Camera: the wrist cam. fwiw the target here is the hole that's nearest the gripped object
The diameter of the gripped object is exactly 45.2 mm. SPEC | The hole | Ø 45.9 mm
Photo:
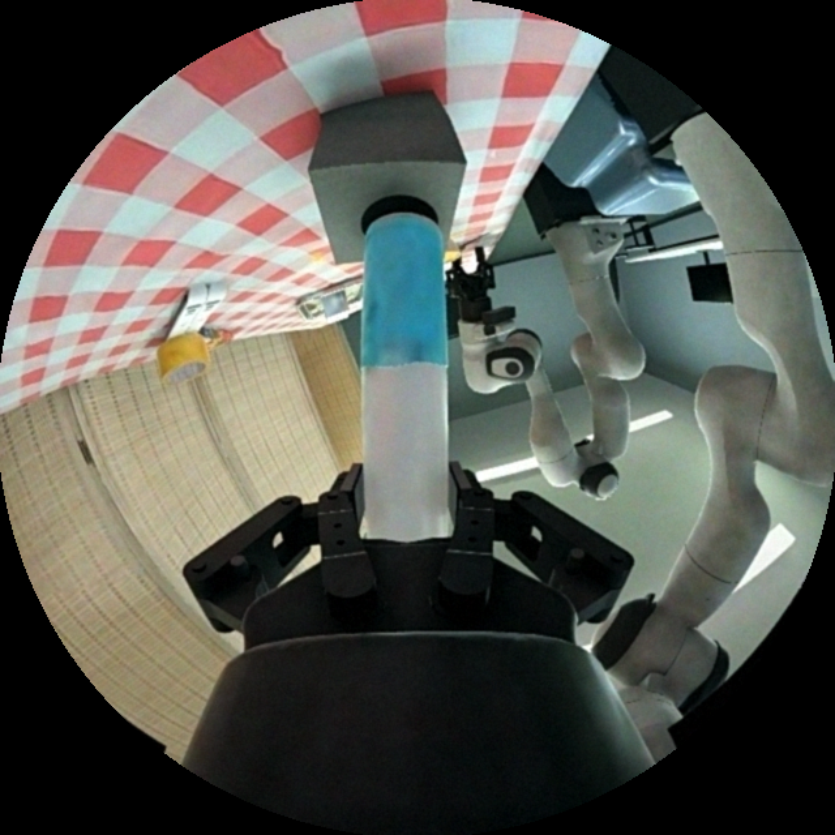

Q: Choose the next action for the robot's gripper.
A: Swing the gripped object's back end 3 deg to the right and 7 deg toward the viewer, pivoting on its leading end. Move the gripped object 2.1 mm to the left and 5.1 mm toward the viewer. Then slide it straight in.
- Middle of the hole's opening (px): (399, 223)
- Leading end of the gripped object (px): (403, 232)
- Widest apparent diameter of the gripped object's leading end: 72 px
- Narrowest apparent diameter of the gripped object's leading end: 40 px
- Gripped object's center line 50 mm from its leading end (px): (403, 306)
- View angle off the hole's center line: 45 deg
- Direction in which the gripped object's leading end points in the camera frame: [-0.02, -1.00, 0.00]
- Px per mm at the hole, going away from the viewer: 1.1
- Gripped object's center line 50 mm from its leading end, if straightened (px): (408, 300)
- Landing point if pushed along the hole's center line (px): (403, 228)
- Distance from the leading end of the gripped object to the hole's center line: 5.6 mm
